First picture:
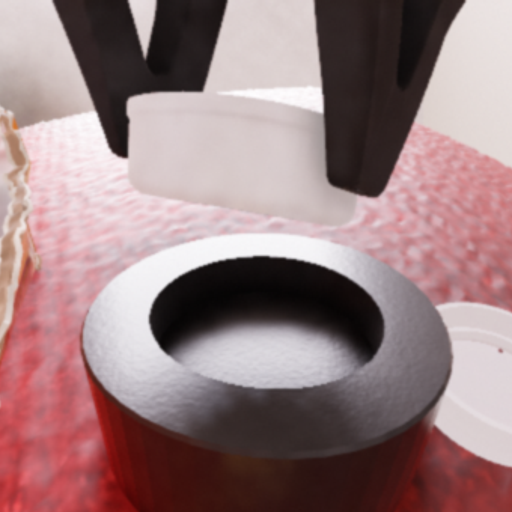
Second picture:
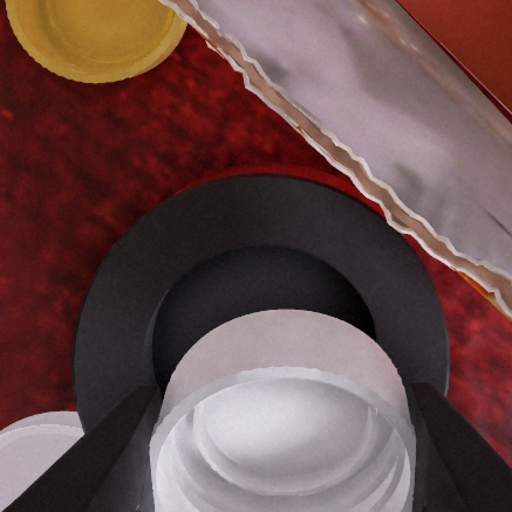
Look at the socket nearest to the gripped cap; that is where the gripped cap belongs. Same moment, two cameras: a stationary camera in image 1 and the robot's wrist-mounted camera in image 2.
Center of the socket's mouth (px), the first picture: [267, 309]
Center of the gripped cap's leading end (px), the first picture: [240, 204]
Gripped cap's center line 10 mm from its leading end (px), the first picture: [246, 139]
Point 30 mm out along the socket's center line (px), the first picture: [257, 121]
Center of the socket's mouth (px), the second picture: [262, 362]
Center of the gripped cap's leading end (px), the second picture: [286, 403]
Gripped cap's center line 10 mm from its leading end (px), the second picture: [284, 458]
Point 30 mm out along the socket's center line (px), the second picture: [248, 440]
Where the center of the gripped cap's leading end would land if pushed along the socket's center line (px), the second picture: [288, 364]
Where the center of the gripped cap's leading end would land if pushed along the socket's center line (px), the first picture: [245, 300]

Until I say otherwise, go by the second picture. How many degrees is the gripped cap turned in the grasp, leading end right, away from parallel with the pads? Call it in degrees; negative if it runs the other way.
0.0

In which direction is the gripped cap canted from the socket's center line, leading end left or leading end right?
Left

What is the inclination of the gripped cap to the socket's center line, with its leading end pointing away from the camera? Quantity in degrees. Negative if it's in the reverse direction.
-20.8

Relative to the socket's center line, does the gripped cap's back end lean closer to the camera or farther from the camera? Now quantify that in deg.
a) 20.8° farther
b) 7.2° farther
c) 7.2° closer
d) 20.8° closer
a

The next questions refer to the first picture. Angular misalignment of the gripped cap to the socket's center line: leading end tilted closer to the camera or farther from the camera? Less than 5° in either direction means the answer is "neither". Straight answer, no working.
Closer

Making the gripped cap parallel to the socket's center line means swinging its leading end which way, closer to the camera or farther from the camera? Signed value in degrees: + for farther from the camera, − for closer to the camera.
+18.2
